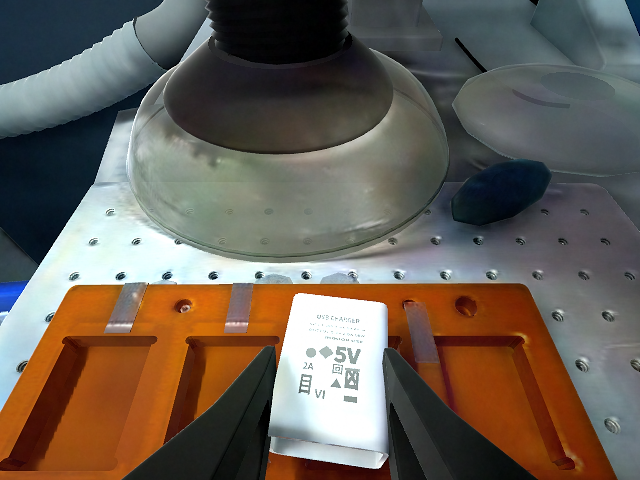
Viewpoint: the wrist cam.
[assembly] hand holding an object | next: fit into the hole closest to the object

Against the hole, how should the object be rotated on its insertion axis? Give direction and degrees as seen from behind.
Anticlockwise 8°

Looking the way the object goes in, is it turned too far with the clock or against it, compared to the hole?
With it

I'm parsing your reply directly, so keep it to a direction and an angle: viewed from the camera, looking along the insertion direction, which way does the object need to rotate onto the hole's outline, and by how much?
counterclockwise 8°

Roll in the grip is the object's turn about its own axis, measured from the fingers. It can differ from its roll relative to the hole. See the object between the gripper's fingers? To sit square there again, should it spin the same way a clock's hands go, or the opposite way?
It should spin the opposite way to a clock's hands, by 6°.

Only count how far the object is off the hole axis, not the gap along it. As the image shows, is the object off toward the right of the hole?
No
